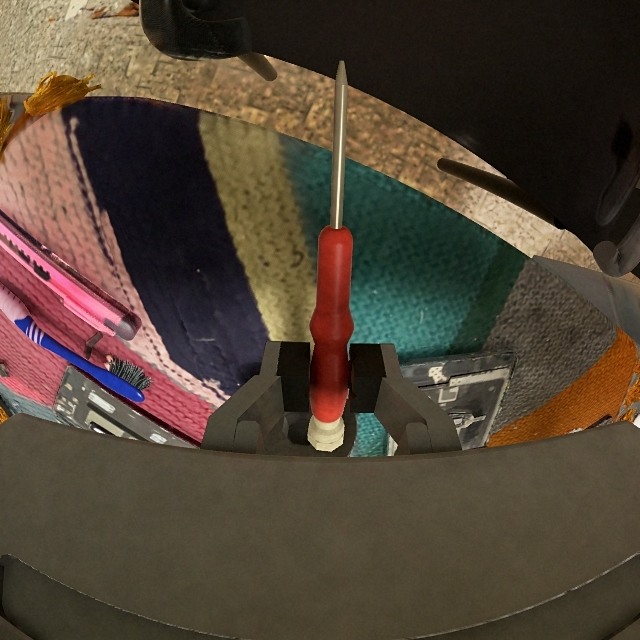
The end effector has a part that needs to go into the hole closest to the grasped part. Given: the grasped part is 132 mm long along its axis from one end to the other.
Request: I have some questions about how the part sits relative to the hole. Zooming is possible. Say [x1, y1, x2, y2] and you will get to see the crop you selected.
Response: [230, 310, 400, 480]
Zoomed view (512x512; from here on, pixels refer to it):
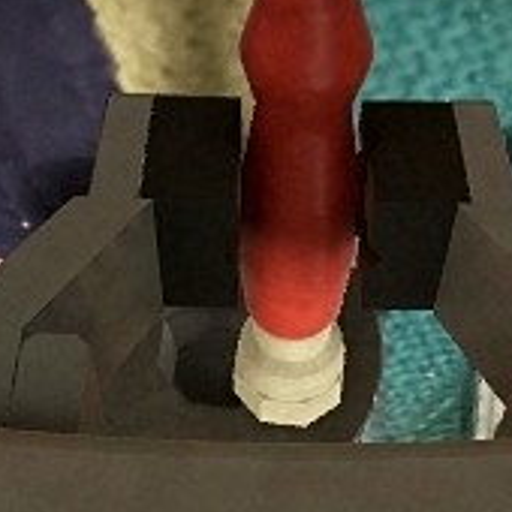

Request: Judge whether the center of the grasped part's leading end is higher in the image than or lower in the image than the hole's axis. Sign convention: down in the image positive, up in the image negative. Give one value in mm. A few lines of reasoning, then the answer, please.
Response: Leading end at (288, 382), hole at (219, 349)
Gap along the axis ≈ 4.9 mm
Pushed straight in, it lands at (288, 389)
Its miss has a component of 40.4 px down in the image
Scale that way ≈ 6.44 px/mm
Offset = 40.4 / 6.44 = 6.3 mm
Final answer: +6.3

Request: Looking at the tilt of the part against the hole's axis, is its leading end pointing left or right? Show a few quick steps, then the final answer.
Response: Leading end at (288, 382)
50 mm back along its center line: (302, 122)
If it were straight, that would be at (289, 268)
The difference has a component of 15.7 px right
At about 9.97 px/mm, that's 15.7 / 9.97 = 1.6 mm
Its rear end leans asin(1.6 / 50) = 2° that way, so its leading end points left
Final answer: left

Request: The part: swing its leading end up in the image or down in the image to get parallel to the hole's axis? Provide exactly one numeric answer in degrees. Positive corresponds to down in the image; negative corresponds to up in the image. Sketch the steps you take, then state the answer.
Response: Leading end at (288, 382)
50 mm back along its center line: (302, 122)
If it were straight, that would be at (289, 268)
The difference has a component of 158.5 px up in the image
At about 9.08 px/mm, that's 158.5 / 9.08 = 17.5 mm
Its rear end leans asin(17.5 / 50) = 20° that way, so its leading end points down in the image
Final answer: -20

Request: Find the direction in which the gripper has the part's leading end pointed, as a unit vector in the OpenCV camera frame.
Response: [-0.02, 0.81, 0.59]

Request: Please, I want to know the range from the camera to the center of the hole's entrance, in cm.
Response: 14.8 cm
